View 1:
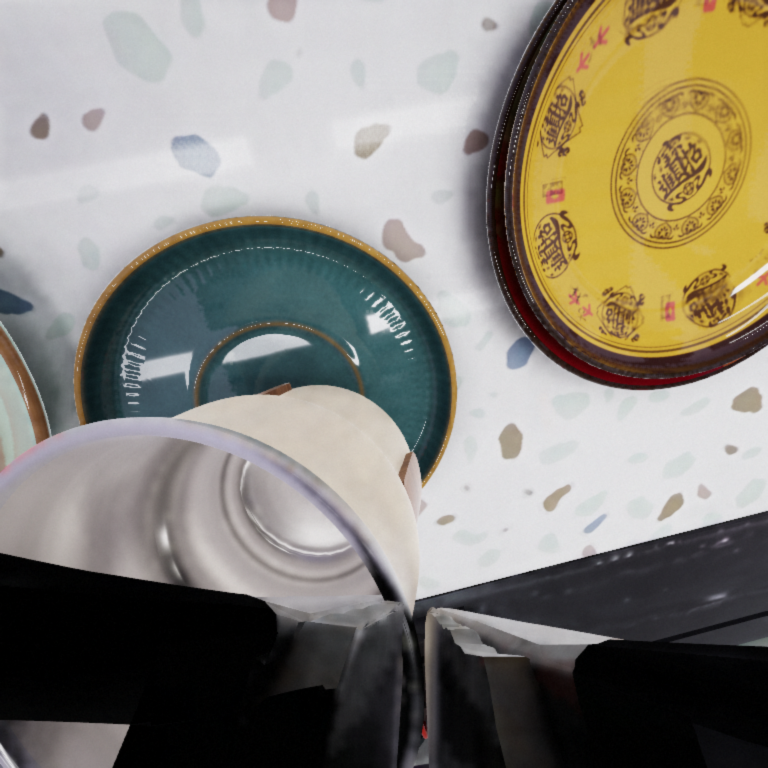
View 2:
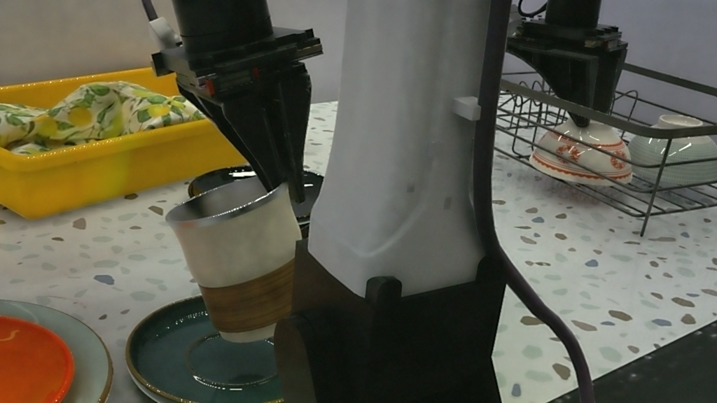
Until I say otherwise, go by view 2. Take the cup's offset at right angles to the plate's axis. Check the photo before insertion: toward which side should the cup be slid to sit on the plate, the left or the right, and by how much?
The left, 20.0 mm

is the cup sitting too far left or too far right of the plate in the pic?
too far right

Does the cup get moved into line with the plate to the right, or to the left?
left

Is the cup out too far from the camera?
No

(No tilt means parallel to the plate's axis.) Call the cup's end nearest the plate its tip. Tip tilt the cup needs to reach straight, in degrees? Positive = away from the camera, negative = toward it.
+8°

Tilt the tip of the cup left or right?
Left

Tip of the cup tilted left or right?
Right

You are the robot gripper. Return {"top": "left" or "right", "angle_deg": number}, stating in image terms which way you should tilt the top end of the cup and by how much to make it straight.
{"top": "right", "angle_deg": 20}
